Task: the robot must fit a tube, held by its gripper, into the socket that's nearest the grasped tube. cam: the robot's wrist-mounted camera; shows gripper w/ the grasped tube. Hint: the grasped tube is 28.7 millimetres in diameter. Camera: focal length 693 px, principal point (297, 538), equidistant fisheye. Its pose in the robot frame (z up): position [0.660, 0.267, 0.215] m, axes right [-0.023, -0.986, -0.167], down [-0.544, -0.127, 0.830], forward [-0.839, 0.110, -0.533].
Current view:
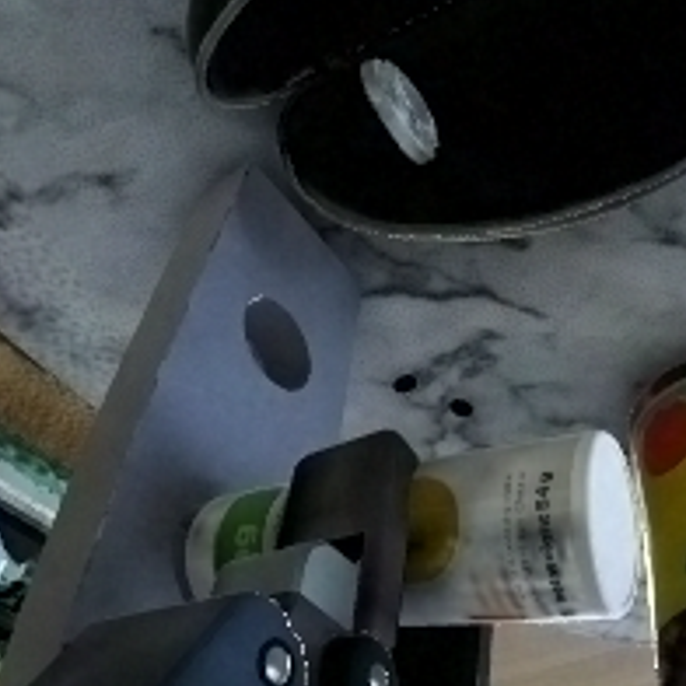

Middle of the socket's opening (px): (221, 566)
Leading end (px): (236, 560)
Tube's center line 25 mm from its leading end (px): (324, 552)
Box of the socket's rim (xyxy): [172, 502, 265, 631]
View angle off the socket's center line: 47 deg
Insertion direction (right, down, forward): [-0.78, 0.22, 0.59]
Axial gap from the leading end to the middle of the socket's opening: 5.9 mm
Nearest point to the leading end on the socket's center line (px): (240, 560)
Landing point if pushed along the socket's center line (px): (217, 565)
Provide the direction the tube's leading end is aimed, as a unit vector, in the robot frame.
[-0.59, 0.79, -0.16]
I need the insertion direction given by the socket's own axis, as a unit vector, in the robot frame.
[-0.60, 0.80, 0.00]
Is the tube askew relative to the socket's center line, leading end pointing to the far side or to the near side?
Far side
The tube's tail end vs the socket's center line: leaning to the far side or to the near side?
Near side
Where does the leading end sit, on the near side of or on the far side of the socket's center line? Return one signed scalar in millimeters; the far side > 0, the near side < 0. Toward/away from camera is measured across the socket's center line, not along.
-1.5
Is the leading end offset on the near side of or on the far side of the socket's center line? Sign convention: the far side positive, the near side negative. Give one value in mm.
-1.5
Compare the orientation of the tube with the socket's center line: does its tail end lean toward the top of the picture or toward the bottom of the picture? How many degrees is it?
7 deg down
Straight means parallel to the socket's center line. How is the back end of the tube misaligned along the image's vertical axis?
Tilted down
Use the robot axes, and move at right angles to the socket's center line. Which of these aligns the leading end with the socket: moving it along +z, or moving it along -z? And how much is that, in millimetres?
0.7 mm -z
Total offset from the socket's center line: 1.6 mm
